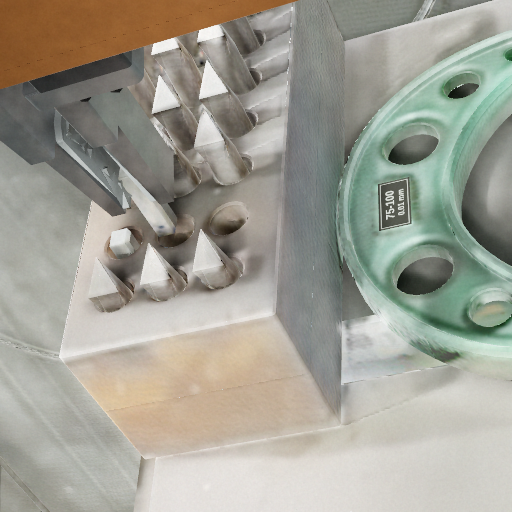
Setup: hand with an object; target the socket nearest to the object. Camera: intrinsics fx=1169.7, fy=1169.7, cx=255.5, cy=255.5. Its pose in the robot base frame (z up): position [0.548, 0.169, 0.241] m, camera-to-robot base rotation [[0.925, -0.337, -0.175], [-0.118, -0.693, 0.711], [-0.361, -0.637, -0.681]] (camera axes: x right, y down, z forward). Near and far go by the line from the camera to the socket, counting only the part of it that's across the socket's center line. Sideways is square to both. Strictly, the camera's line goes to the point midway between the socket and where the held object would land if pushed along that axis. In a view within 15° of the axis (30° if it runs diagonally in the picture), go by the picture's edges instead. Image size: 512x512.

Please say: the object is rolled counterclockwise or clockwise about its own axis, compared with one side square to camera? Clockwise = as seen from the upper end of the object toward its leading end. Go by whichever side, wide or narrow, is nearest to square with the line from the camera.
Clockwise

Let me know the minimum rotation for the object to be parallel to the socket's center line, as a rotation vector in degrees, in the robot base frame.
[-3, 1, 0]

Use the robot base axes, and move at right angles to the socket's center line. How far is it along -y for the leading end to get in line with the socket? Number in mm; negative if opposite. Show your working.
Move right ≈ 1.0 mm, along [0.95, 0.30, 0.00]
Move to the far side ≈ -2.5 mm, along [-0.30, 0.95, 0.00]
y: 1.0 × 0.3 + -2.5 × 0.95 = -2.1 mm
Final answer: +2.1

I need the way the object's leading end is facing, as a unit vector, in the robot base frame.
[0.01, 0.05, -1.00]

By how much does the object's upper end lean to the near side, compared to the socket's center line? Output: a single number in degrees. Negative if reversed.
+2

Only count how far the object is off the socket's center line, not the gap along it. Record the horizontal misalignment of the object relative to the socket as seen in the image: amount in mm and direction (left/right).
1.0 mm left

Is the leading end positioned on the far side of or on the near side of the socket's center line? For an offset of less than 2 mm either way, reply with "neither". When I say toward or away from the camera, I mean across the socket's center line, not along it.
Far side

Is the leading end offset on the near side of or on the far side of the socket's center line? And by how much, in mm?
2.5 mm to the far side
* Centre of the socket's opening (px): [175, 230]
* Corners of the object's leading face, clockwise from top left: [160, 221], [179, 217], [177, 232], [158, 237]
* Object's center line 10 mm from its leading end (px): [154, 206]
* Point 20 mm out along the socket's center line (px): [146, 184]

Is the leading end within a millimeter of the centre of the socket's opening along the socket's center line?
Yes
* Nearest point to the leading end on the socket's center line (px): [174, 230]
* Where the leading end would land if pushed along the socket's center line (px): [169, 227]
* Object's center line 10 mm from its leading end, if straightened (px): [154, 204]
